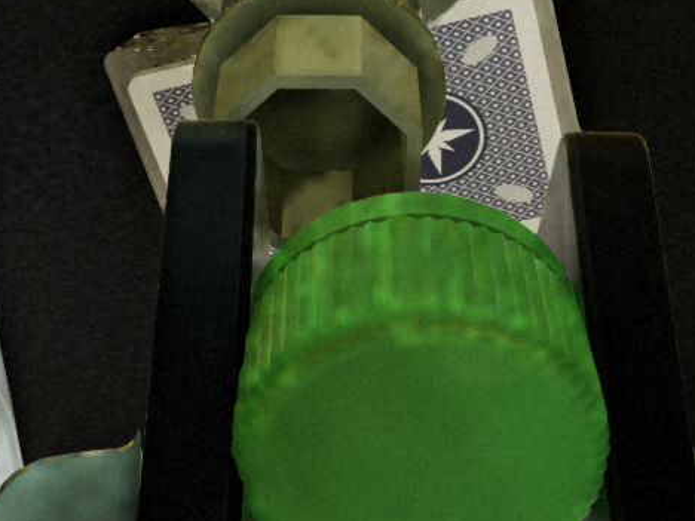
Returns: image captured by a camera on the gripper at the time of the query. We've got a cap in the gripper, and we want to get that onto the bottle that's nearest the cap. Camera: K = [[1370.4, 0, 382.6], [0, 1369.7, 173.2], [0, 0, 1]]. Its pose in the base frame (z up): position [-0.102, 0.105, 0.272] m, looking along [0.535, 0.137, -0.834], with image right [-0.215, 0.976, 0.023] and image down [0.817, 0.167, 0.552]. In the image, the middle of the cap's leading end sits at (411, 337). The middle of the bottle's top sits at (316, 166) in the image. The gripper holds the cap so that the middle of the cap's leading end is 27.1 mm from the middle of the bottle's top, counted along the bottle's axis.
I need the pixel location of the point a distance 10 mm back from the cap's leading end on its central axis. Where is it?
(418, 418)

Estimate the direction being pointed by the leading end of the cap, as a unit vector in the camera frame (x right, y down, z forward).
[-0.03, -0.47, 0.88]

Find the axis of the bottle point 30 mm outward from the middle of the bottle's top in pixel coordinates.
(309, 380)

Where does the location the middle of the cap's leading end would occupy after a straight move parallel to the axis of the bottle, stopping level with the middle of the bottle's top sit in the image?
(400, 150)

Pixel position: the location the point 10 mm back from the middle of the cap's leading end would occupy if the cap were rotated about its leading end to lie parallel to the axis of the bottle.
(417, 428)

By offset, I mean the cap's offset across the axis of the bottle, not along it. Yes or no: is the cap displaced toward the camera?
Yes

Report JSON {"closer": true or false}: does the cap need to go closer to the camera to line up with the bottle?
{"closer": false}

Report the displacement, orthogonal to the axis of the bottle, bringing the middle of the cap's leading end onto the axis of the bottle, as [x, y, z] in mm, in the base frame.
[3.4, -7.4, 0.0]

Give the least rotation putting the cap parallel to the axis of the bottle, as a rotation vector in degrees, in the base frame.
[-1, 5, 0]

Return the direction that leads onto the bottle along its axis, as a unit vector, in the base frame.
[0.00, 0.00, -1.00]

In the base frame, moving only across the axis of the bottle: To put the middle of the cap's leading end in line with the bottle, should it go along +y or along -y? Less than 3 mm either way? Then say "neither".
-y

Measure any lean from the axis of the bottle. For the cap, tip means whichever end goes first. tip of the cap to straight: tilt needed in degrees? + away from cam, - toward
-5.4°

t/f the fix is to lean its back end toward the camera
false
